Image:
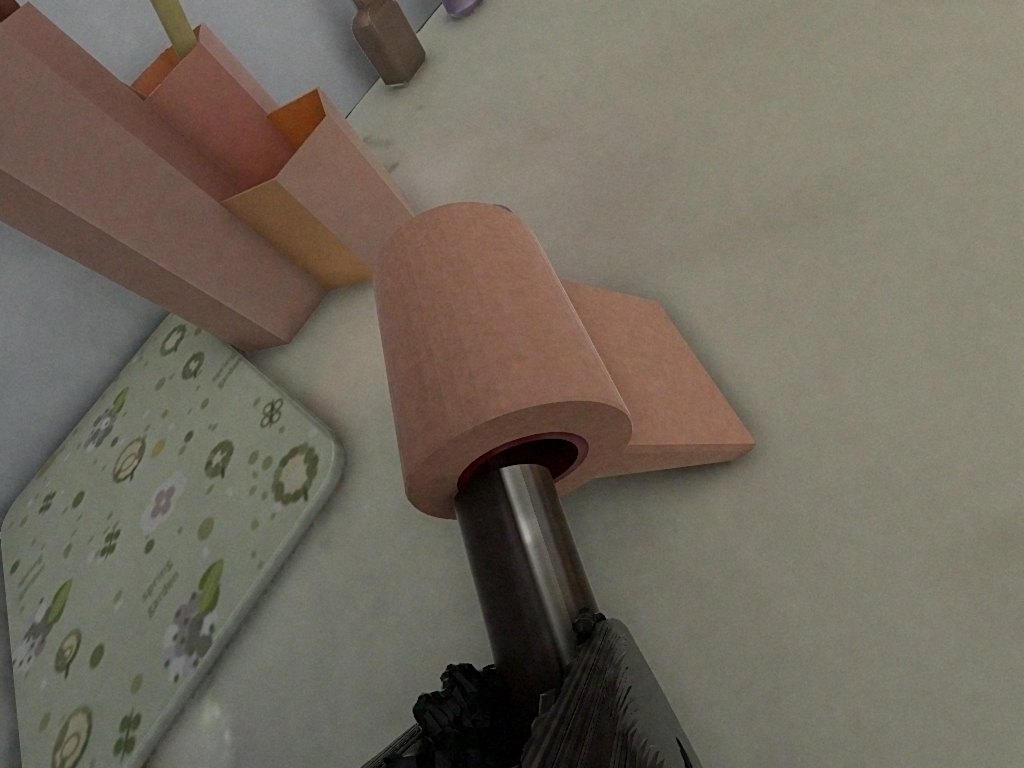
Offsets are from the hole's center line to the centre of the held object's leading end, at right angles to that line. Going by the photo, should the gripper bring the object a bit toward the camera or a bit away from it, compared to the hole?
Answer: A bit toward the camera, 4.8 mm.
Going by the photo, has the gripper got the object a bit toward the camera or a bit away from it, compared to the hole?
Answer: A bit away from the camera, 4.8 mm.
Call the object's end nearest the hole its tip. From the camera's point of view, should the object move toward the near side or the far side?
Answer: Toward the near side.
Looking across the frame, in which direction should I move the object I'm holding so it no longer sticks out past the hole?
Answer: To the right.
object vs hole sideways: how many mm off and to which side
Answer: 4.5 mm, left
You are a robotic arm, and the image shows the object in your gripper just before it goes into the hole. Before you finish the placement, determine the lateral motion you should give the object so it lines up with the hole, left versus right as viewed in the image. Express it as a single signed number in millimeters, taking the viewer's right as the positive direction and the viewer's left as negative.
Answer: +4.5 mm
